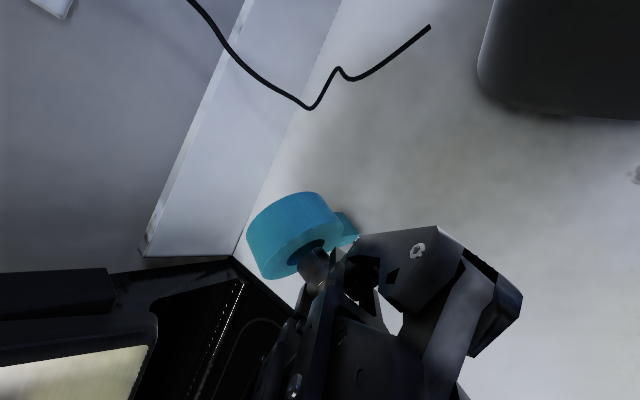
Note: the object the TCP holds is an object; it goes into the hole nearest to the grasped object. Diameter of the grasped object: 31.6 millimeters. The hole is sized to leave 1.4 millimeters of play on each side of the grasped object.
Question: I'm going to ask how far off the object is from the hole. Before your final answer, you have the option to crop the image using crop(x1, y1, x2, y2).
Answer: crop(250, 200, 350, 300)
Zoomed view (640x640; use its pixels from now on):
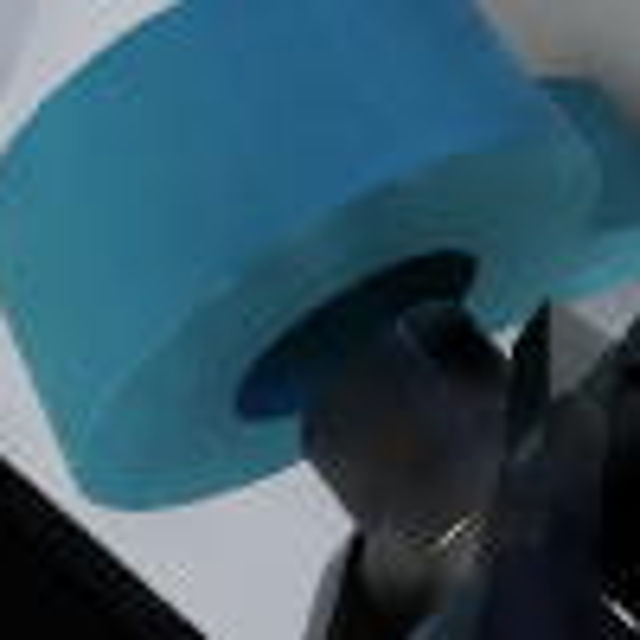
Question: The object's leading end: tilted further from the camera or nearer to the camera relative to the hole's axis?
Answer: Further
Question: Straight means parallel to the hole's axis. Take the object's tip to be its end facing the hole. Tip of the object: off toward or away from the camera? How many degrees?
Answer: Away, 4°
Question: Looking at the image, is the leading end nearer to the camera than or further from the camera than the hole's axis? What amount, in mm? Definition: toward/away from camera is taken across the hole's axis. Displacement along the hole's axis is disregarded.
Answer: Can't tell exactly from this view: somewhere between 4 mm nearer and 7 mm further. A closer look or another angle would help.
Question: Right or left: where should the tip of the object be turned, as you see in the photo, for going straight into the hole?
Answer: right
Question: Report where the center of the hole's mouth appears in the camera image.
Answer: [360, 337]
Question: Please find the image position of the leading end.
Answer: [380, 373]
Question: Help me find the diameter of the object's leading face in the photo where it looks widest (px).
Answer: 216
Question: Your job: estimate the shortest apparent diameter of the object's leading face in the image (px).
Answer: 77
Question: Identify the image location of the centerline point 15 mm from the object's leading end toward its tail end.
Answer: [458, 468]
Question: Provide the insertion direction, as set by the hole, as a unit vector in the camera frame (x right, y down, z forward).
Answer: [-0.52, -0.70, 0.48]
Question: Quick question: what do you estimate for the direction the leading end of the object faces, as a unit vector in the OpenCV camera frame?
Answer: [-0.63, -0.58, 0.51]
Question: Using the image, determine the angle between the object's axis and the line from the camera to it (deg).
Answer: 69
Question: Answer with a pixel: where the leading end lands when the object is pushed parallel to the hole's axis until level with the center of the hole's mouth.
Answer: [359, 338]
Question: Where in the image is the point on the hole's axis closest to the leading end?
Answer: [381, 372]
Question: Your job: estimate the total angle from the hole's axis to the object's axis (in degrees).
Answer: 9
